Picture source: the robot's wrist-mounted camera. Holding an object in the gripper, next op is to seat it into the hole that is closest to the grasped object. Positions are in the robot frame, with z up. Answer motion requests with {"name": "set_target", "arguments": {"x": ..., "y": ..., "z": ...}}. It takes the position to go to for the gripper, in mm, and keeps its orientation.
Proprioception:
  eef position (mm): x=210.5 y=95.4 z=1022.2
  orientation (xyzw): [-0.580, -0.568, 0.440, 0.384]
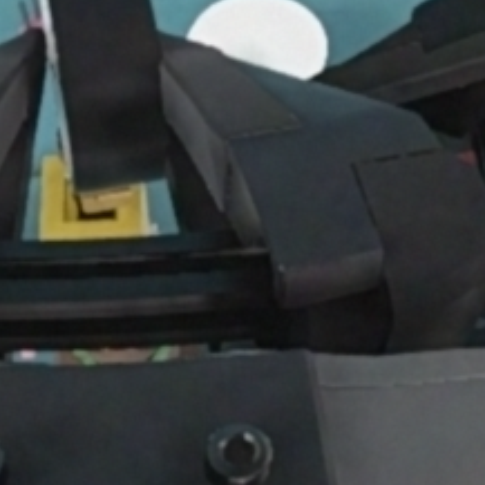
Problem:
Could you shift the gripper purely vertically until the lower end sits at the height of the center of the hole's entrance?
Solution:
{"name": "set_target", "arguments": {"x": 210.5, "y": 95.4, "z": 1016.9}}

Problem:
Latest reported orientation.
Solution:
[-0.580, -0.568, 0.440, 0.384]
